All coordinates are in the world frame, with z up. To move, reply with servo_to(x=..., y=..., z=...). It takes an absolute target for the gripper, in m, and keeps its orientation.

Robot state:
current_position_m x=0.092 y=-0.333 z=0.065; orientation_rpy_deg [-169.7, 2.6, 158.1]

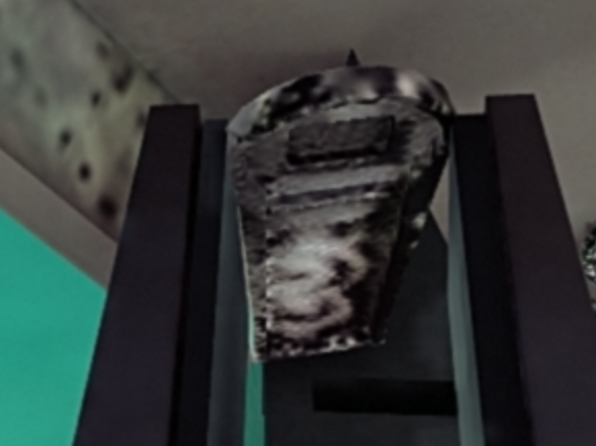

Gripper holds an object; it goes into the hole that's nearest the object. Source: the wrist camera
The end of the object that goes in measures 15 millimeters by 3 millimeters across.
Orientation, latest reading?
[-169.7, 2.6, 158.1]
